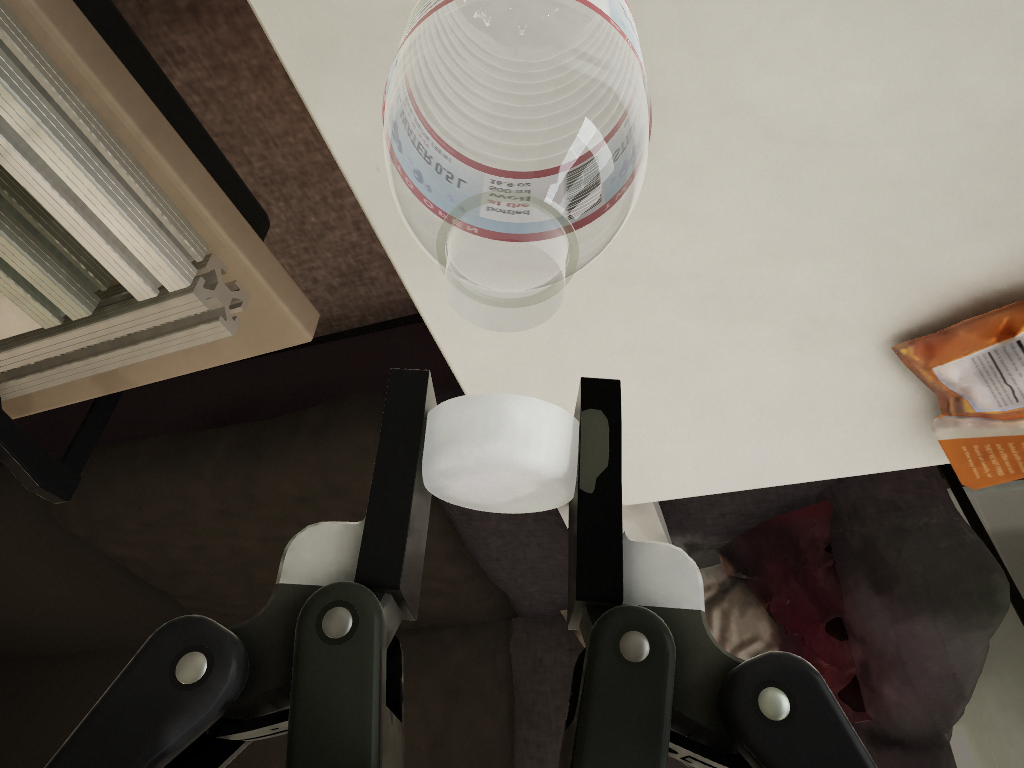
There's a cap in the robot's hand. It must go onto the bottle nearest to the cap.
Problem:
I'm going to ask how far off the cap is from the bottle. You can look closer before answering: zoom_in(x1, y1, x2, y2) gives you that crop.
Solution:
zoom_in(330, 180, 740, 590)
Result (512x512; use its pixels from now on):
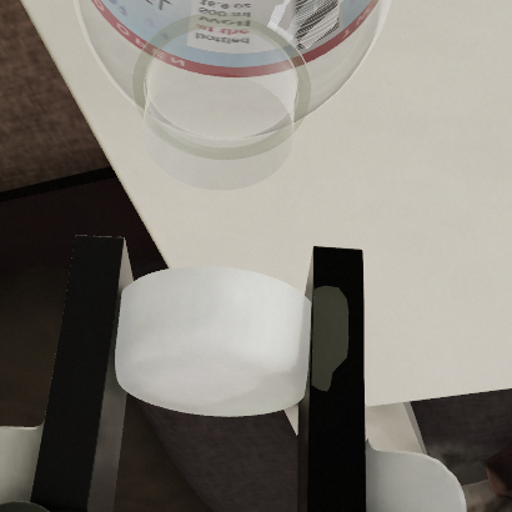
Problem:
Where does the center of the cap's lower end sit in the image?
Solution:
(217, 310)
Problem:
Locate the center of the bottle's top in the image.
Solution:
(217, 135)
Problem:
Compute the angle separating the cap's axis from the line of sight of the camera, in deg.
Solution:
66 deg
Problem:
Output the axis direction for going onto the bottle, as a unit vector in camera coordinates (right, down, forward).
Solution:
[0.05, -0.74, 0.67]
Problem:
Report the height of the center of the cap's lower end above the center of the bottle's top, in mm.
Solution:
21.6 mm
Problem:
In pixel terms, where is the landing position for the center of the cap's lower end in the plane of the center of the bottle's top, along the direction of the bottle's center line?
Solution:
(224, 203)
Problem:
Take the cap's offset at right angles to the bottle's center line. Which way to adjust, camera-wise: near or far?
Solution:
Near.
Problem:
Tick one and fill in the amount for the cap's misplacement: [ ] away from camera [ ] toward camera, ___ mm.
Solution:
Away from camera, 14.0 mm
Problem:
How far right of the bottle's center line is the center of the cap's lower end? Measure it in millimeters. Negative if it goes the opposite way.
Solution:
1.8
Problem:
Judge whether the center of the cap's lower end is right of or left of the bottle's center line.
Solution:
Right
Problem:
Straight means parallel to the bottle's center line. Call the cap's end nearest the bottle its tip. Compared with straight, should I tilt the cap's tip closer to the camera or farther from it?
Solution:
Farther from the camera.
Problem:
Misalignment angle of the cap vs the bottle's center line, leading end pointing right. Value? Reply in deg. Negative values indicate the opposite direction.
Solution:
1
